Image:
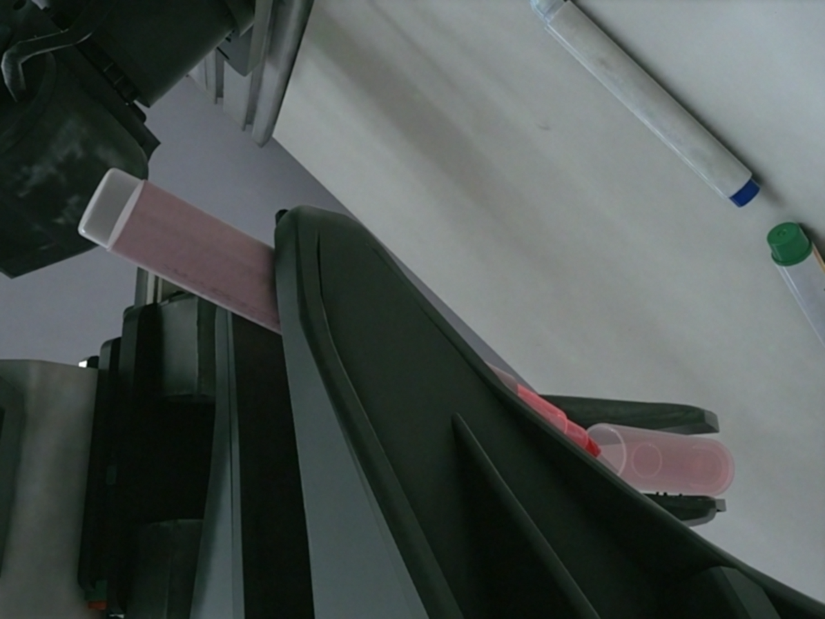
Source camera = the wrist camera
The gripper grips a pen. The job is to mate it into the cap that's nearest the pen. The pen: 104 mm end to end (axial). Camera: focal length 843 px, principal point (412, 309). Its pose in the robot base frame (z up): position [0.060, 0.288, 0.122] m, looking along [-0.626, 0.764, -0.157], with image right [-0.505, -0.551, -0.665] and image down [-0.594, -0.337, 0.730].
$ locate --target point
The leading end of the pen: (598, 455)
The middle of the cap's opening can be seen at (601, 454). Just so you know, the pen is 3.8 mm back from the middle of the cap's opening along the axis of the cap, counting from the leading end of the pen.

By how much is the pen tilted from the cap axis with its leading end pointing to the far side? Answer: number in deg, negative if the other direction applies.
-11
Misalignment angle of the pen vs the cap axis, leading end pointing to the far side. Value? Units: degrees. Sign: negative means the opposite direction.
-11
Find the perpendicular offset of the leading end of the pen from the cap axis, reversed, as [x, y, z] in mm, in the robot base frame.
[-0.3, 2.1, 0.5]
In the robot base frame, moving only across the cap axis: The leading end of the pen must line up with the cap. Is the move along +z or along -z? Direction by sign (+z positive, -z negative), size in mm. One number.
0.5
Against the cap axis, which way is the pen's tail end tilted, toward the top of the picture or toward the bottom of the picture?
up
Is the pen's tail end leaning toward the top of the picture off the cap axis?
yes
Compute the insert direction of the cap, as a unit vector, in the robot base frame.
[-0.89, 0.00, -0.46]
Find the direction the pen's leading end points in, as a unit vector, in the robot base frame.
[-0.92, -0.26, -0.28]
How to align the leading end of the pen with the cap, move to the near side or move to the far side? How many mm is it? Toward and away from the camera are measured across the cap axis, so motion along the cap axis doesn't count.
2.2 mm to the far side
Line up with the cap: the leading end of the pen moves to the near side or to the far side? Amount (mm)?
2.2 mm to the far side
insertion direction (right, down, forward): [0.76, 0.19, 0.63]
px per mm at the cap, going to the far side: 4.0
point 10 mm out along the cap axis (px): (569, 450)
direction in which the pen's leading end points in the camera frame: [0.80, 0.43, 0.42]
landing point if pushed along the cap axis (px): (610, 456)
